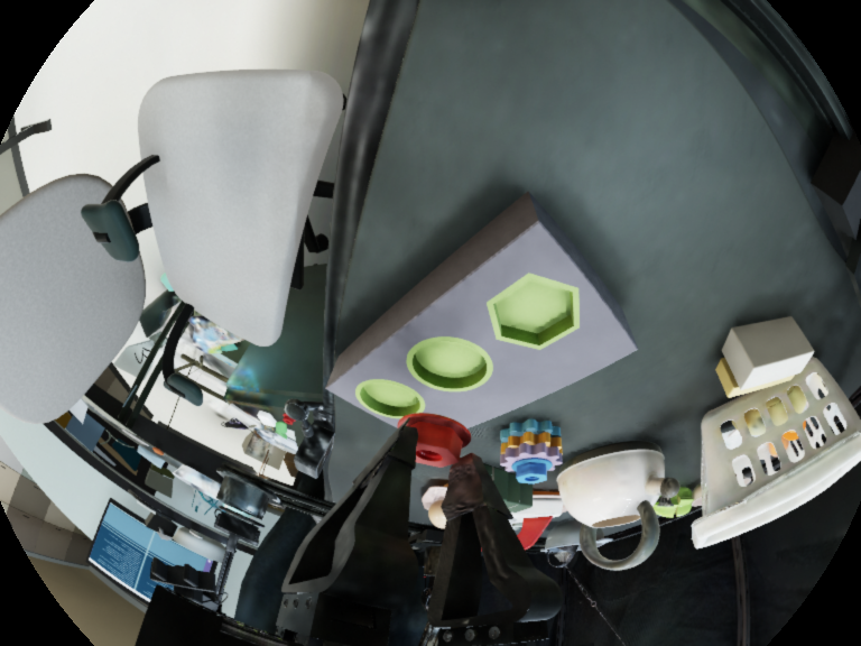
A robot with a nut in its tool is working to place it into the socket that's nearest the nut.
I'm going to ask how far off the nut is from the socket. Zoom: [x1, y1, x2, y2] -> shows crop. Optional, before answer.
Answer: [340, 280, 530, 470]
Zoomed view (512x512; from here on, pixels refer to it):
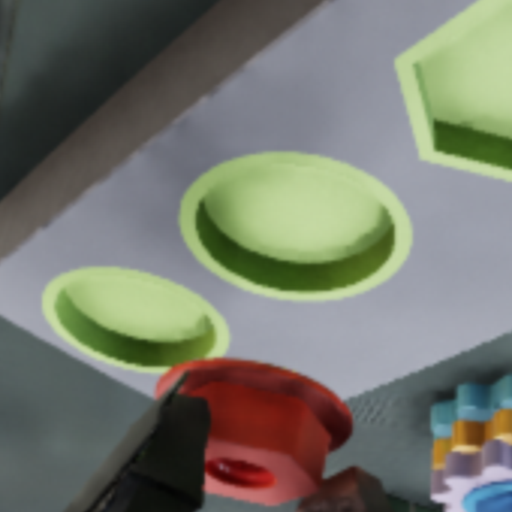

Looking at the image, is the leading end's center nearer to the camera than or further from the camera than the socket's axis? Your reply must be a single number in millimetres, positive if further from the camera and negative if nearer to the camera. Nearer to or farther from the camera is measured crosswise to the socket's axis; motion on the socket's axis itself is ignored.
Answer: 6

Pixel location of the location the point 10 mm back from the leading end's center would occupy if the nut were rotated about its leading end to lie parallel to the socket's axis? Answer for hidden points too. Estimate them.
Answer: (246, 459)

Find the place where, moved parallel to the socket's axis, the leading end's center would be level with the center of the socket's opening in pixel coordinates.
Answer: (277, 252)

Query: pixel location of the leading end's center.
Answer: (254, 407)

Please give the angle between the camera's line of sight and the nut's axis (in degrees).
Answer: 64 degrees

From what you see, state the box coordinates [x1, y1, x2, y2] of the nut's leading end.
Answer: [156, 354, 354, 450]

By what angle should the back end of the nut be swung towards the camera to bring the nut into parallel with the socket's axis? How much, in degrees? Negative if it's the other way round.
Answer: 1

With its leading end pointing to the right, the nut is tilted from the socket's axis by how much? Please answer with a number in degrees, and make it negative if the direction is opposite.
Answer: 3

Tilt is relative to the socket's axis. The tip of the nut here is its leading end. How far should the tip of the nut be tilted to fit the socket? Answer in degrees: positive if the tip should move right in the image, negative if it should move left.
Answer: -3°

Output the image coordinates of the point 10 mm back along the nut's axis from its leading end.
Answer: (242, 458)

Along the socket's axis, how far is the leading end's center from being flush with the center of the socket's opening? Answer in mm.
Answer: 34 mm

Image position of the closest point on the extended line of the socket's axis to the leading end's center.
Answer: (273, 392)

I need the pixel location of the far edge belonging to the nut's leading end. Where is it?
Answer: (249, 446)

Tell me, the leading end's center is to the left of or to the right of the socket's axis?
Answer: left

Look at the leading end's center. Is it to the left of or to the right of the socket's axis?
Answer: left

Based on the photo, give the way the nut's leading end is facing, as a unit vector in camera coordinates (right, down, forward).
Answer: [0.20, -0.68, 0.70]

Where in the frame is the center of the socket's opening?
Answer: (294, 234)
